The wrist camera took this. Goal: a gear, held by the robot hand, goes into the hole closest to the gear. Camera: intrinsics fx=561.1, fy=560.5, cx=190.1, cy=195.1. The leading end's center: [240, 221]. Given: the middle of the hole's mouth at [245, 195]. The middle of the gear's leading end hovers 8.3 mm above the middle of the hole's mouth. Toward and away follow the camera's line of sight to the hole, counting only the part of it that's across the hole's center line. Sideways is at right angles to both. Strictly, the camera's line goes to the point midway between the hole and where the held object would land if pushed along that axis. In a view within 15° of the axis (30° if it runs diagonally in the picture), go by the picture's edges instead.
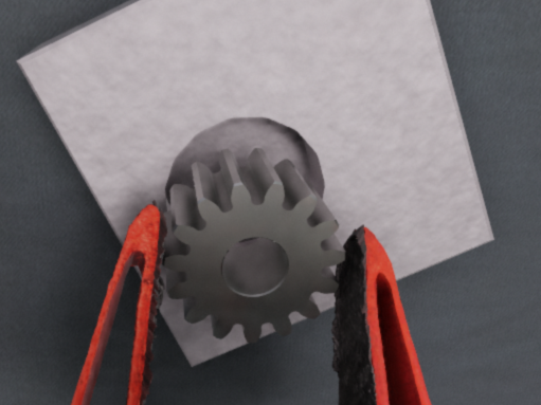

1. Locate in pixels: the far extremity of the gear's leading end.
[265, 283]

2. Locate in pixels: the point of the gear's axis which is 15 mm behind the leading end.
[248, 246]

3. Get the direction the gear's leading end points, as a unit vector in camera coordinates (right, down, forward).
[-0.05, -0.38, 0.92]

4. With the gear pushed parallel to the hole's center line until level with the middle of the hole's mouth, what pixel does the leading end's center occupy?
[235, 209]

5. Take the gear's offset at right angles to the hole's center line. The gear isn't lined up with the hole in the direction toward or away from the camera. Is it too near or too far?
Too far

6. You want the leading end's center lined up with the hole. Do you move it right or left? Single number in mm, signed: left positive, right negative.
-4.1

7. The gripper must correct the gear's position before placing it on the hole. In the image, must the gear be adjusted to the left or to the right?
To the right

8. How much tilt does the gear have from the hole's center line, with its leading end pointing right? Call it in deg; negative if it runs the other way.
1

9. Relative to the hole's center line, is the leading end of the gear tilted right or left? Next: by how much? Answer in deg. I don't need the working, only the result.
1° right
